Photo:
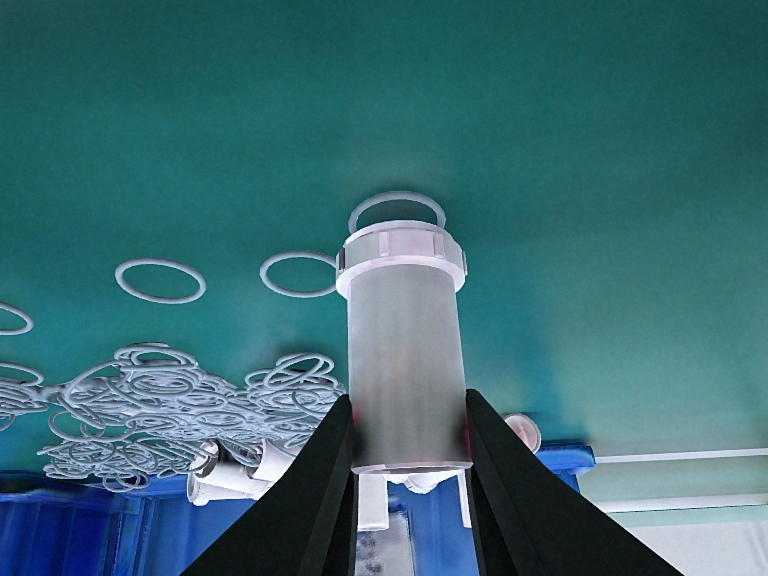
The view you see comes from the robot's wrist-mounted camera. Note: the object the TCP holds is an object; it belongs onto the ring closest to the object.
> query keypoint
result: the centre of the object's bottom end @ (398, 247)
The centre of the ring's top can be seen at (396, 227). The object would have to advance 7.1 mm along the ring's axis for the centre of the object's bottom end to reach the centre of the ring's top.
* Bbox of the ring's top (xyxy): [348, 194, 445, 254]
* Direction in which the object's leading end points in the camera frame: [-0.04, -0.92, 0.39]
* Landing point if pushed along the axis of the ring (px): (396, 223)
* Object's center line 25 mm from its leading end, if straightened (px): (405, 343)
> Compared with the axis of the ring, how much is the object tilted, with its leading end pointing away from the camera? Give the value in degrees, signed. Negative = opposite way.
-6.9
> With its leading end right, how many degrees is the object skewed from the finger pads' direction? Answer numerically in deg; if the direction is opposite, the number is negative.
-0.9
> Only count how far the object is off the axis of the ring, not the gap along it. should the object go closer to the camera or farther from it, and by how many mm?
farther from the camera, 2 mm
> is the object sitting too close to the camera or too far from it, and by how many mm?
too close to the camera, 2 mm
